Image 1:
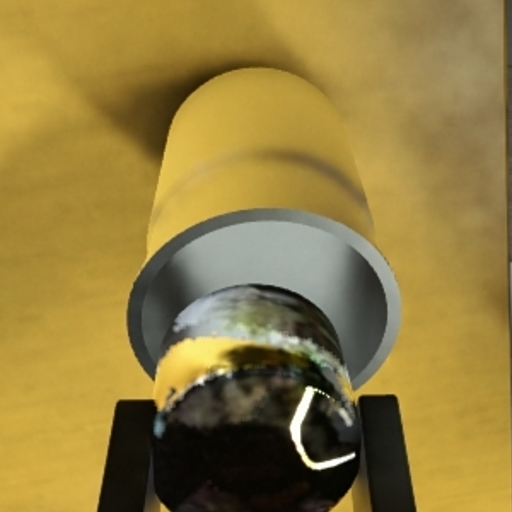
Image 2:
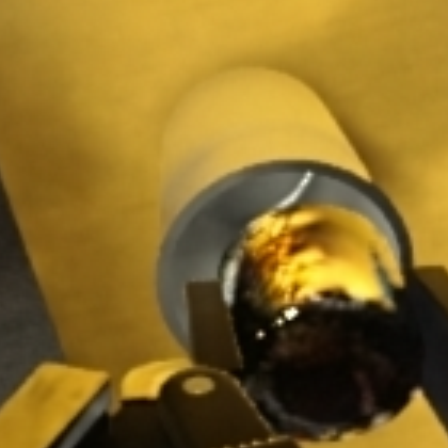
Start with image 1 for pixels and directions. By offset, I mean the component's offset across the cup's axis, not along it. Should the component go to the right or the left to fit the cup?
It should go to the right.
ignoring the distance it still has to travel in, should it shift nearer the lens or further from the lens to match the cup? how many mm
nearer the lens, 4.4 mm
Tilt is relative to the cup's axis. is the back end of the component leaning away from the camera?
no
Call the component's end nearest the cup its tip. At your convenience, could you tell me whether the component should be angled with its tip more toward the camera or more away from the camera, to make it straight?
Toward
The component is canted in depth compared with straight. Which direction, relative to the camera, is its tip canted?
Away from the camera
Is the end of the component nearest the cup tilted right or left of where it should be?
left
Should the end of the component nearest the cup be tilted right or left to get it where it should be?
right
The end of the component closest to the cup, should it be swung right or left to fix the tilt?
It should be swung right.
